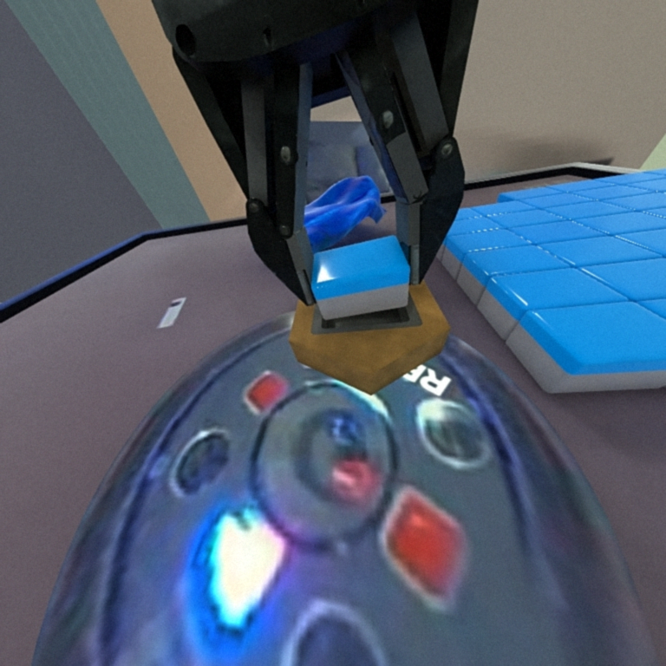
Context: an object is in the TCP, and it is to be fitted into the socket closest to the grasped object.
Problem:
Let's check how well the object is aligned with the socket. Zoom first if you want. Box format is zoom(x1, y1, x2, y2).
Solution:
zoom(260, 210, 440, 390)
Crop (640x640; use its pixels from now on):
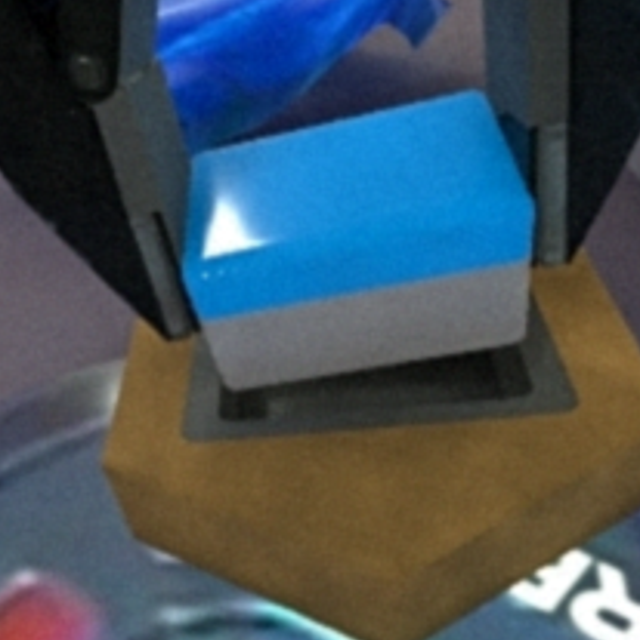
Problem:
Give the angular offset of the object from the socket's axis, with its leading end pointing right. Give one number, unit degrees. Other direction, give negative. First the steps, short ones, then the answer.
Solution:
Leading end at [361, 302]
20 mm back along its center line: [346, 211]
If it were straight, that would be at [356, 202]
The difference has a component of 10.6 px left
At about 6.1 px/mm, that's 10.6 / 6.1 = 1.7 mm
Its top leans asin(1.7 / 20) = 5° that way, so its leading end points right
So: +5
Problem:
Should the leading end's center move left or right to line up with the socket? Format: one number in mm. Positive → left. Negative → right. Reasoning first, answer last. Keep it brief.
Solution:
Leading end at [361, 302], socket at [363, 339]
Gap along the axis ≈ 8.6 mm
Pushed straight in, it lands at [362, 338]
Its miss has a component of 0.9 px left
Scale that way ≈ 5.19 px/mm
Offset = 0.9 / 5.19 = 0.2 mm
So: -0.2
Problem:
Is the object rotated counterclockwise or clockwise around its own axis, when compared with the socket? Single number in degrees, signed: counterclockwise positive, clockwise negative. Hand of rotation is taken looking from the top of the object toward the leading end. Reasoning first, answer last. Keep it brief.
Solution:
Across its leading end, its midline runs from [228, 327] to [503, 276]
Matched to the socket, that would run from [228, 325] to [503, 277]
So it's rolled about 1° counterclockwise
So: +1
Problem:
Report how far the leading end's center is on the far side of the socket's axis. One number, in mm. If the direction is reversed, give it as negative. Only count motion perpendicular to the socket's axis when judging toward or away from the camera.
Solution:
0.0
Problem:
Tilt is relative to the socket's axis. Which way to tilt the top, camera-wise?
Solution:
Away from the camera.
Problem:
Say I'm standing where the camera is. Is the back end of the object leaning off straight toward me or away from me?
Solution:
Toward
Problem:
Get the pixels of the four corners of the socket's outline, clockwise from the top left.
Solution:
[229, 294], [488, 267], [537, 396], [216, 422]
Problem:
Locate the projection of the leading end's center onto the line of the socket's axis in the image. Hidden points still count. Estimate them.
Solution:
[362, 302]
